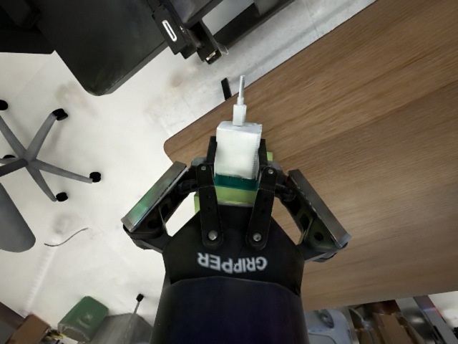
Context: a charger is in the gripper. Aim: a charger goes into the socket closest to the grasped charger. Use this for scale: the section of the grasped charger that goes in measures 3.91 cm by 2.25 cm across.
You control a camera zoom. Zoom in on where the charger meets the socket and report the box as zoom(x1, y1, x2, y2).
zoom(130, 40, 330, 240)
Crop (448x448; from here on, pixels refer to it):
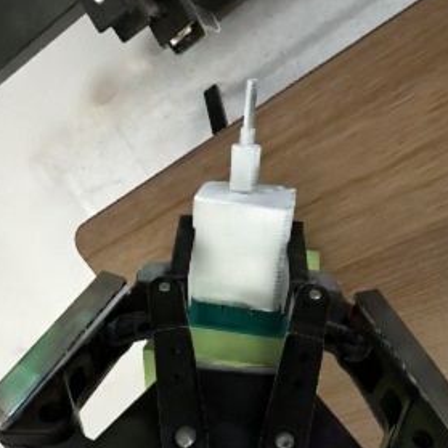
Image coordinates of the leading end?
(236, 309)
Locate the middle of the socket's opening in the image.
(236, 313)
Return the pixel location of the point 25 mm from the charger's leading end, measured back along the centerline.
(240, 262)
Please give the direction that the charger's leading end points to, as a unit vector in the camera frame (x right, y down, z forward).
[-0.04, 0.83, 0.56]
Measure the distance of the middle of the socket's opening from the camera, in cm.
20.7 cm
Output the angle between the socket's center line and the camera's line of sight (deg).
59
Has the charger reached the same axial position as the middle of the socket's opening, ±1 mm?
Yes
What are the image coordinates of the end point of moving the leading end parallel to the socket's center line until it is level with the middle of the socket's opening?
(236, 310)
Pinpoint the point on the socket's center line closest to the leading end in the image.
(236, 312)
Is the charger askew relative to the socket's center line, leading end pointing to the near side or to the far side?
Far side
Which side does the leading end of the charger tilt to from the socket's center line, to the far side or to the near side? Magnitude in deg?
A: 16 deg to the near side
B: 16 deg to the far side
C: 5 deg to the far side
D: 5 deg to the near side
C
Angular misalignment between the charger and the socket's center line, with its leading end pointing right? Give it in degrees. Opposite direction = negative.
-1
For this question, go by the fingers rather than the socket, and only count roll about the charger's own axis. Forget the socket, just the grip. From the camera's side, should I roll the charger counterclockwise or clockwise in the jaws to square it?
counterclockwise
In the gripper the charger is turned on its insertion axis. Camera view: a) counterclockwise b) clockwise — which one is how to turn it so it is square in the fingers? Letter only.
a
